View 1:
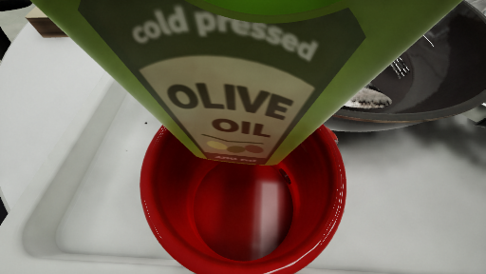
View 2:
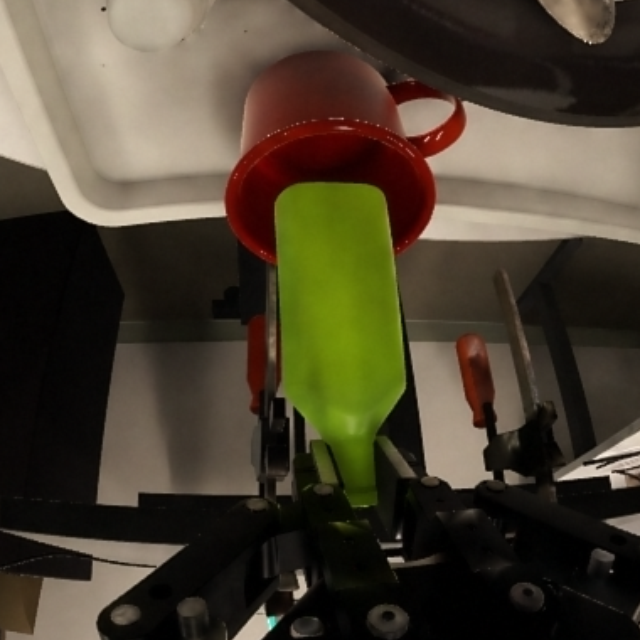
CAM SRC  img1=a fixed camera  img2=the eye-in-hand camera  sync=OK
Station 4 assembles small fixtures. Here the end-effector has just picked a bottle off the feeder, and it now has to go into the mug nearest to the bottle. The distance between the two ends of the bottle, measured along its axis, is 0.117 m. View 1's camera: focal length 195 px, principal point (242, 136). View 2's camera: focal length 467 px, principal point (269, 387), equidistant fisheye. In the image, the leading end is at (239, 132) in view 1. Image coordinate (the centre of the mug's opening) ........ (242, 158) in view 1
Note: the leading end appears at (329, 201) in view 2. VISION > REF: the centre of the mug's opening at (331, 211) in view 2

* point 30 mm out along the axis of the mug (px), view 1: (243, 116)
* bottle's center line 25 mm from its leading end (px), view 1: (239, 108)
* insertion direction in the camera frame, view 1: [-0.01, 0.54, 0.84]
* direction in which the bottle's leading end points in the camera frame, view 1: [-0.02, 0.29, 0.96]
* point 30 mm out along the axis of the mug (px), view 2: (338, 264)
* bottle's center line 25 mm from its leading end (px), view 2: (335, 257)
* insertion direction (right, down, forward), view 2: [-0.01, -0.91, 0.41]
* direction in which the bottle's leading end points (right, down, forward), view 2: [-0.04, -0.99, 0.14]
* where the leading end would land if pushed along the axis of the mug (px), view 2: (328, 192)
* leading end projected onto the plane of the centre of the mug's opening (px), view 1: (239, 138)
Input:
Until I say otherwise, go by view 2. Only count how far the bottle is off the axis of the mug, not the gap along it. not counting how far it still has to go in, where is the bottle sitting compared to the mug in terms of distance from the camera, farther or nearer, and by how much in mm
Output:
nearer, 11.0 mm
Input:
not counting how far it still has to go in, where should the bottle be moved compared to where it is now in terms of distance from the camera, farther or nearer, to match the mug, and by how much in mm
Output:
farther, 11.0 mm
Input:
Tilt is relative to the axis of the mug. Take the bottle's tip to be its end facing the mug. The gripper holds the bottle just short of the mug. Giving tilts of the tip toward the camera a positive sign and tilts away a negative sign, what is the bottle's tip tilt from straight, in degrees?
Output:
+16°
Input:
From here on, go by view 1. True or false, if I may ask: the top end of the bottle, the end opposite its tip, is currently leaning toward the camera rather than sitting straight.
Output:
True
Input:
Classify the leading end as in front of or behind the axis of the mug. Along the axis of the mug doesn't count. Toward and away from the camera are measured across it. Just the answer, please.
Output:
behind
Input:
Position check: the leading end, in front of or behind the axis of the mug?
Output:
behind
